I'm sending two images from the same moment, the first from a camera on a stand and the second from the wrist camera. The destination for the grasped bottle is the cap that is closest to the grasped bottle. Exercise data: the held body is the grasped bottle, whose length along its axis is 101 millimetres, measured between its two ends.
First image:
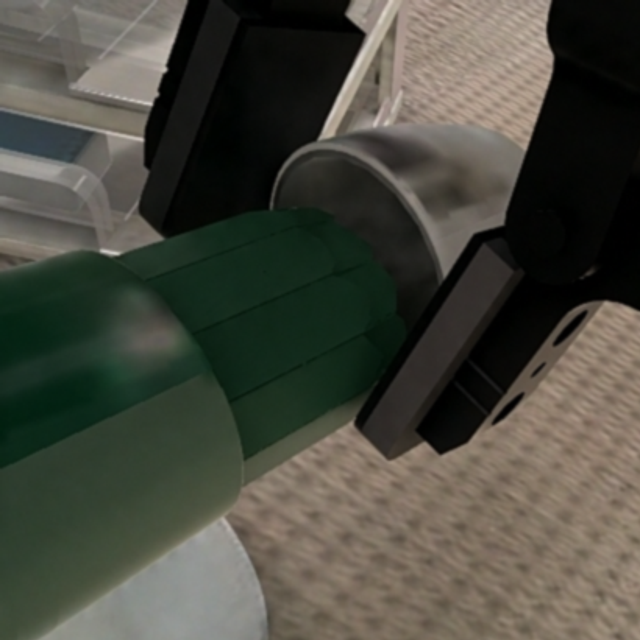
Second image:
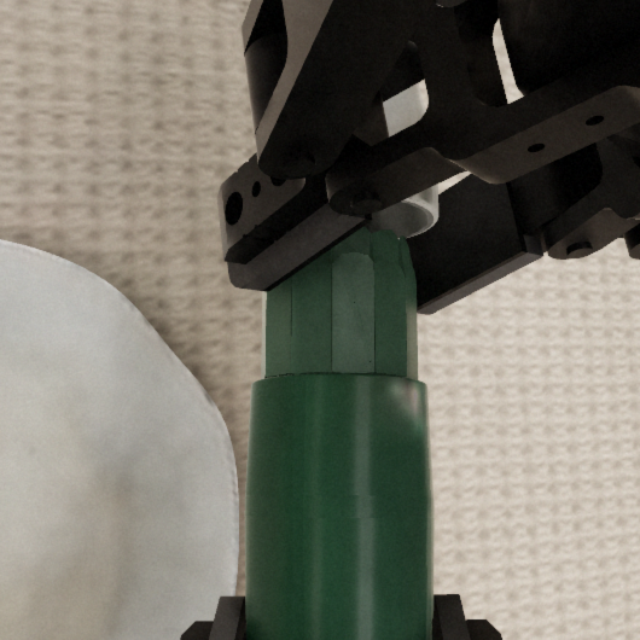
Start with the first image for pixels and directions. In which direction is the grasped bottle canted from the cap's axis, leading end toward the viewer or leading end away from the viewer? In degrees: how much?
0°

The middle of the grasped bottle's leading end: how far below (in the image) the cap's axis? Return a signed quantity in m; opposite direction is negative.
0.0030

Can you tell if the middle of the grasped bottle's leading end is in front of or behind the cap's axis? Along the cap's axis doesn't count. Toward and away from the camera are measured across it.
Behind
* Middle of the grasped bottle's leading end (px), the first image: [335, 302]
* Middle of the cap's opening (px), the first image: [355, 271]
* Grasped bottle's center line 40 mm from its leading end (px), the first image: [76, 422]
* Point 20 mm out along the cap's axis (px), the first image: [244, 319]
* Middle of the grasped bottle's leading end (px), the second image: [338, 241]
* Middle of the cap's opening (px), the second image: [347, 221]
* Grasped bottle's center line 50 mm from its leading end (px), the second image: [338, 474]
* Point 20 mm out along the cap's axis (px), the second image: [347, 312]
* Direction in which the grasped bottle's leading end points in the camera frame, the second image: [0.01, -0.98, 0.22]
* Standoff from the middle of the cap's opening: 0.0035 m
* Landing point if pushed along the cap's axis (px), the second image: [338, 226]
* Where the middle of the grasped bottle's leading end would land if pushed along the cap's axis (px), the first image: [352, 294]
